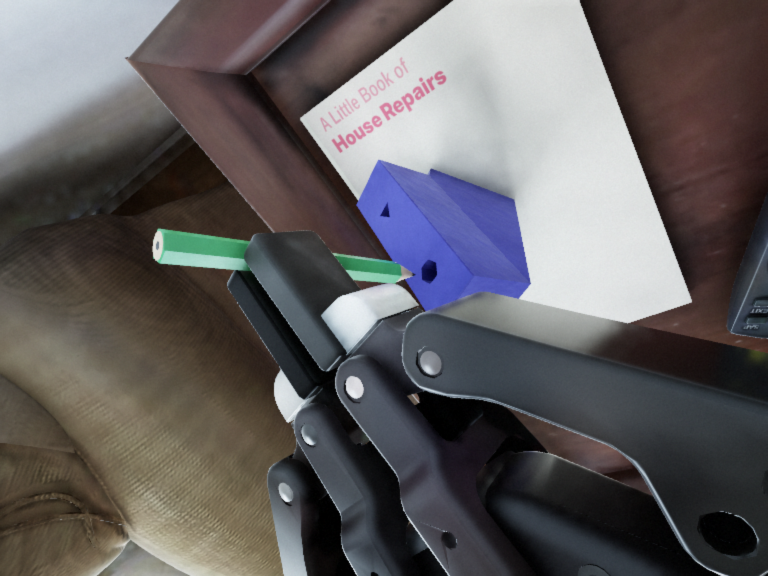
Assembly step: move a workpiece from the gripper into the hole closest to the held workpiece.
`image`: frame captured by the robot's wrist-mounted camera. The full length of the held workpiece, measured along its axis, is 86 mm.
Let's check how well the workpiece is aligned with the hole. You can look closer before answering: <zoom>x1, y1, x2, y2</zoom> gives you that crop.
<zoom>300, 210, 440, 350</zoom>
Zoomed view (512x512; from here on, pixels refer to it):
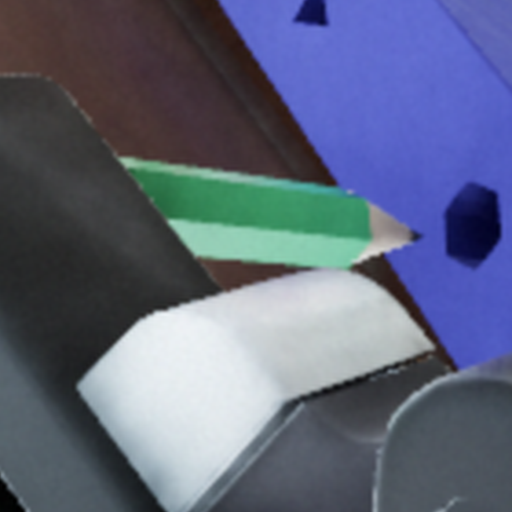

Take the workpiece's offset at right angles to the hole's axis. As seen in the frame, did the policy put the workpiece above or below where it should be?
Below

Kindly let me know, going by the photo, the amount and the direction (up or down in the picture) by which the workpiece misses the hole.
Down, 1.8 mm

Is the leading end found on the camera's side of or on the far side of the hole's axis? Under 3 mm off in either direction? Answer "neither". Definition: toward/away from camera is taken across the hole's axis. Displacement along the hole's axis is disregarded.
far side

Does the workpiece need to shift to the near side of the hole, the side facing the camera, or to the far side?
near

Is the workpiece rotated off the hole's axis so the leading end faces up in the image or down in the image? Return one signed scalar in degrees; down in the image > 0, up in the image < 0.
-0.5

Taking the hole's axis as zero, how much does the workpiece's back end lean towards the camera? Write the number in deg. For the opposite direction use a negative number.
9.9

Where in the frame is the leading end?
(421, 237)

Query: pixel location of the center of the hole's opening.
(472, 225)

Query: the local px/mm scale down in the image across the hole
10.4

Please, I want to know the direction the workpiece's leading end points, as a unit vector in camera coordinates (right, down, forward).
[0.70, 0.05, 0.71]

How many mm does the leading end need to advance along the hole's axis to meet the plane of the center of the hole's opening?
1.4 mm

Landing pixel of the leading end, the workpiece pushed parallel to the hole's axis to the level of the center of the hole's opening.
(431, 238)

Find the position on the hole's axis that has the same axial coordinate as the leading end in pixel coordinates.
(461, 223)
